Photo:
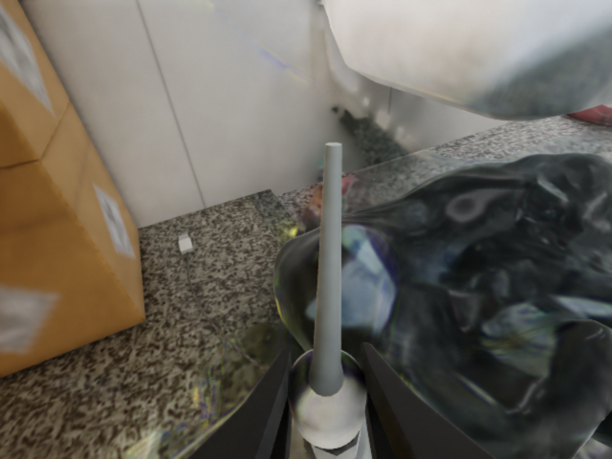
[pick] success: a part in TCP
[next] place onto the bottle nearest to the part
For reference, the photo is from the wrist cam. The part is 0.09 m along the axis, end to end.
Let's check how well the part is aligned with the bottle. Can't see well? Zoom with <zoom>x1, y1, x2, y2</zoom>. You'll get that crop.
<zoom>180, 179, 460, 459</zoom>
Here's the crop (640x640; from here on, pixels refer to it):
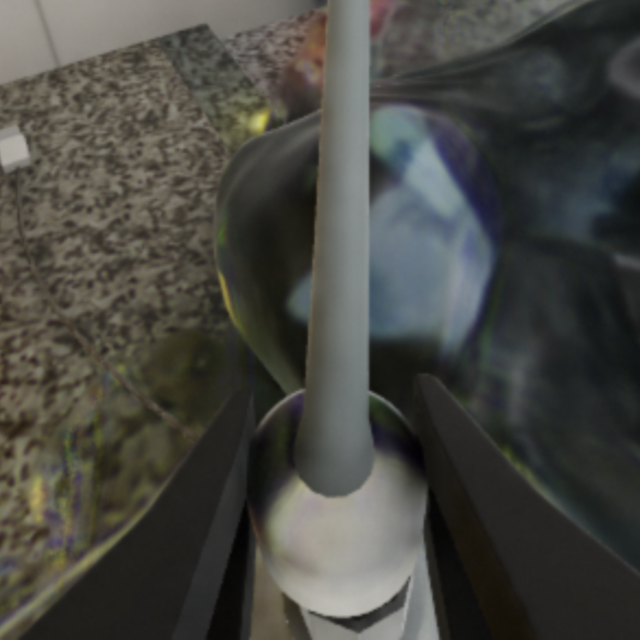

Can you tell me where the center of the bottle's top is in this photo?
(351, 556)

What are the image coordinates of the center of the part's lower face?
(338, 519)

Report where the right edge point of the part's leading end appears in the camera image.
(420, 517)

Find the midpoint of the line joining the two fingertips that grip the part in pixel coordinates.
(333, 416)

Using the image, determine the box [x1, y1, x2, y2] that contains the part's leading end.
[256, 437, 421, 617]

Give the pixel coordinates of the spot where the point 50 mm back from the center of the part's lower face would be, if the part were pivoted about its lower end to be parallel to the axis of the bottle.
(326, 325)

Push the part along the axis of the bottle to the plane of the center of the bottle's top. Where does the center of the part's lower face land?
(339, 539)

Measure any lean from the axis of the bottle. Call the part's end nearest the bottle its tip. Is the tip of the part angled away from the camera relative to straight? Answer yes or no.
yes

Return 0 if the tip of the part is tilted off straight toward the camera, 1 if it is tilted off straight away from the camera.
1

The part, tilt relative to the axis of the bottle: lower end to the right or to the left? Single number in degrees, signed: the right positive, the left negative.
0

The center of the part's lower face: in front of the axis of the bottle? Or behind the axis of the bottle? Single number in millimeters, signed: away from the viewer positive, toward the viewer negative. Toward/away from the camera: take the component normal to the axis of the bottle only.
2.5

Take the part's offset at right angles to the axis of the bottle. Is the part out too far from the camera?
Yes
